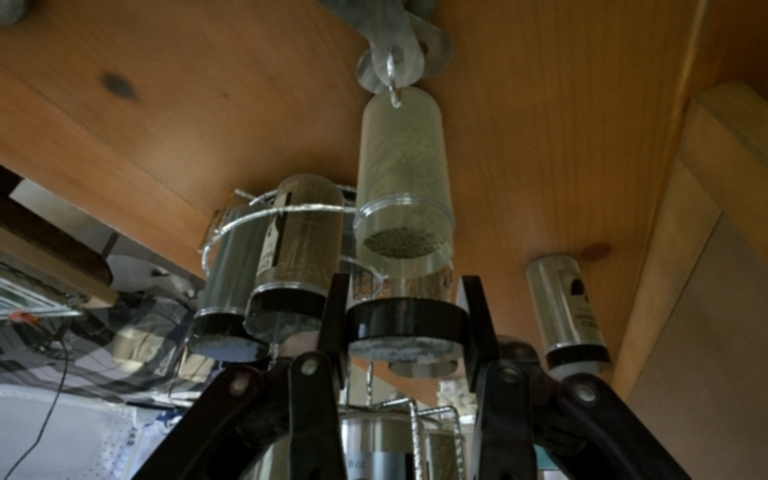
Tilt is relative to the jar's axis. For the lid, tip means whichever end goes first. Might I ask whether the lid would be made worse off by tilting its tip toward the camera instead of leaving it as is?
Yes
